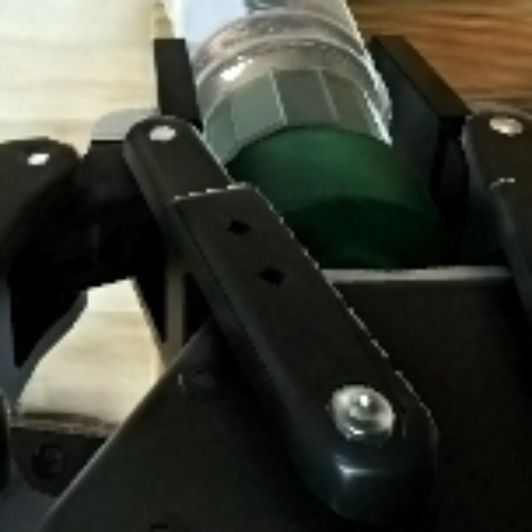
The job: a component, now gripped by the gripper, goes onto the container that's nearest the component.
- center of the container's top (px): (305, 192)
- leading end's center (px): (310, 213)
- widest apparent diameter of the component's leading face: 229 px
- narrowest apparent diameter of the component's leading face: 160 px
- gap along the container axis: 2.9 mm
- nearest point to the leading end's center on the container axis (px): (308, 204)
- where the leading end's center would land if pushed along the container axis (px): (307, 201)
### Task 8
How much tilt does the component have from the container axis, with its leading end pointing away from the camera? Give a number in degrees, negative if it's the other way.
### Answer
-1
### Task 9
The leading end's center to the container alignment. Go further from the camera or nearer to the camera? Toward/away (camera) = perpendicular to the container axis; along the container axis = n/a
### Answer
nearer
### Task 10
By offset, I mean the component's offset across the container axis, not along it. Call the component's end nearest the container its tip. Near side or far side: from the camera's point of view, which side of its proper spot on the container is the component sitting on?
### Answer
Far side
